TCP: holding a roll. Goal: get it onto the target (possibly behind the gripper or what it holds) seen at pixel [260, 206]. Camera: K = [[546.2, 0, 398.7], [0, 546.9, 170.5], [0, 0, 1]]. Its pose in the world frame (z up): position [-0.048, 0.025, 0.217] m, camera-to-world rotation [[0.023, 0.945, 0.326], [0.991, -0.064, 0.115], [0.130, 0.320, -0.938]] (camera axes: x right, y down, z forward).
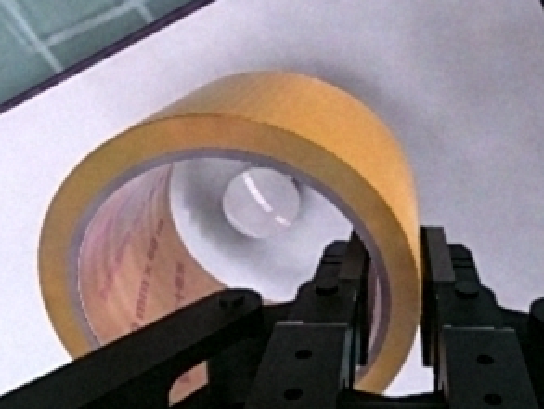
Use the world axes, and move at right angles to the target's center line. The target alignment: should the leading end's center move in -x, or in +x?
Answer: +x

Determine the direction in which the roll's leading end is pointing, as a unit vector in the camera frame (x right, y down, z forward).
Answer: [0.01, -0.35, 0.94]

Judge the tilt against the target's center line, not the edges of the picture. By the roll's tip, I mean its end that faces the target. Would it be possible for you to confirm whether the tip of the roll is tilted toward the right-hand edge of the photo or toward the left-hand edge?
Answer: It is tilted toward the right-hand edge.

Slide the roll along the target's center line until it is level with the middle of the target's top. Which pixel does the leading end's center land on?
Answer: (283, 187)

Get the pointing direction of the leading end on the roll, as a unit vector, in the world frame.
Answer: [-0.02, 0.14, -0.99]

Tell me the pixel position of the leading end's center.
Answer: (279, 208)

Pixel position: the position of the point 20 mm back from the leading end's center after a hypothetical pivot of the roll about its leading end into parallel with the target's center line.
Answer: (274, 233)

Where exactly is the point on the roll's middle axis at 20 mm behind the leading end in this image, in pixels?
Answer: (265, 234)

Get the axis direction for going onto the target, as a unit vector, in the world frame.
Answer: [0.00, 0.00, -1.00]

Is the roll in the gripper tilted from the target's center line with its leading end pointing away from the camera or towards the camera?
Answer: Towards

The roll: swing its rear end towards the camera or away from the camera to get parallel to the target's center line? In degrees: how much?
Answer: 4 degrees towards

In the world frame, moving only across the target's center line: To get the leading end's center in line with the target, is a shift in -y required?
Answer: Yes

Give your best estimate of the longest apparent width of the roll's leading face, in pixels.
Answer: 281

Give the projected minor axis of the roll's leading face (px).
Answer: 249

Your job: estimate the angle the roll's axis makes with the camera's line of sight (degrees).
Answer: 27

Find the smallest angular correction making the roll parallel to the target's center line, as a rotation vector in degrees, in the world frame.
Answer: [-8, -1, 0]

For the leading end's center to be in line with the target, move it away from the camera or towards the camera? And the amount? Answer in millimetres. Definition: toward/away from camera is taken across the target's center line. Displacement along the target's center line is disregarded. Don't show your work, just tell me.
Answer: 10 mm away
